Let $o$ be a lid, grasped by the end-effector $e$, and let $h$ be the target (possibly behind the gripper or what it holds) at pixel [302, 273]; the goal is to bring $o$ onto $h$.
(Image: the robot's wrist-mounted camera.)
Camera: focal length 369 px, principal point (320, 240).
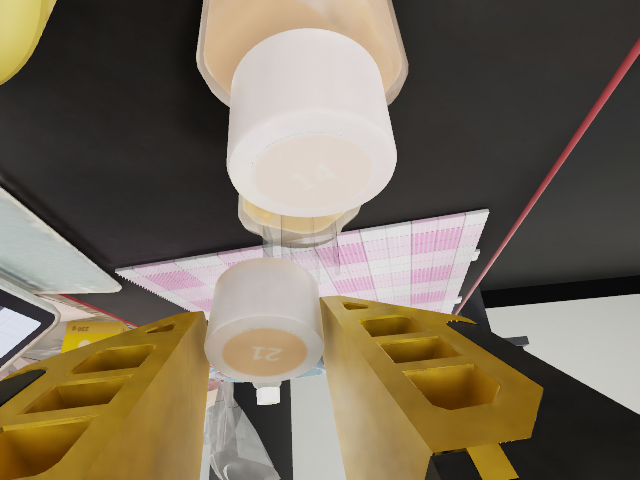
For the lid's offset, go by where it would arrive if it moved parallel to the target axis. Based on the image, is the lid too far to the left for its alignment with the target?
Yes
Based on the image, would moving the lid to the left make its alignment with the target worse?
Yes
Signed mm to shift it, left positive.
-10.1 mm
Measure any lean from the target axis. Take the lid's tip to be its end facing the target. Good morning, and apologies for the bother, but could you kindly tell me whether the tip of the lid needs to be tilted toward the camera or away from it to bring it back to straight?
Toward
